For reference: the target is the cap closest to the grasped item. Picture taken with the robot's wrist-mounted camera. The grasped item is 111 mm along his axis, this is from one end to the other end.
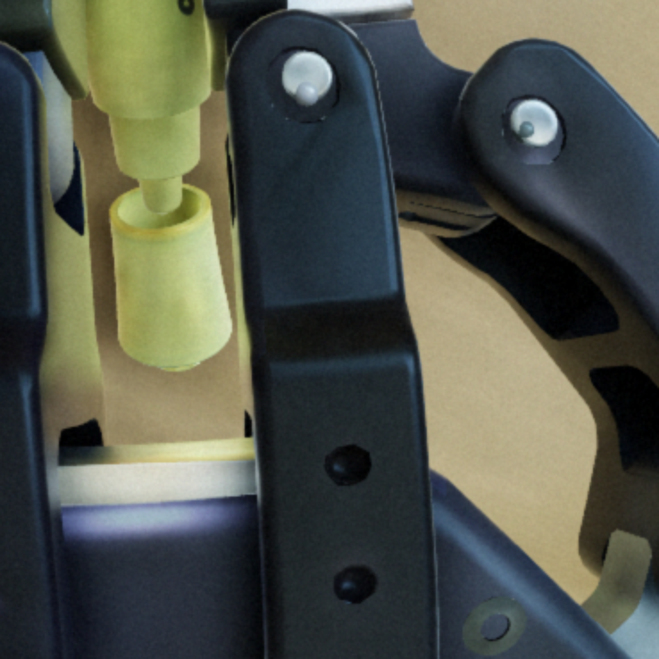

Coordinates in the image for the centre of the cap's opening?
[159, 206]
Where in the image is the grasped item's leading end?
[163, 214]
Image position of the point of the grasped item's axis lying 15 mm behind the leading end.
[154, 121]
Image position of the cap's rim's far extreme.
[157, 186]
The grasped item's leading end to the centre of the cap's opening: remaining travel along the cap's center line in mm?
2.6 mm
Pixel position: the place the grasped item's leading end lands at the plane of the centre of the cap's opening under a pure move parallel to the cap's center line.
[165, 230]
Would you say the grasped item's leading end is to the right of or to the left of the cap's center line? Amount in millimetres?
0.4 mm right
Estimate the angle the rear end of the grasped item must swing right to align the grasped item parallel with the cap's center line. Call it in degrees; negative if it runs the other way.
-1
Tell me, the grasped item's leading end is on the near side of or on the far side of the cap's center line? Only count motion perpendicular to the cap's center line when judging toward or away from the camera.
near side
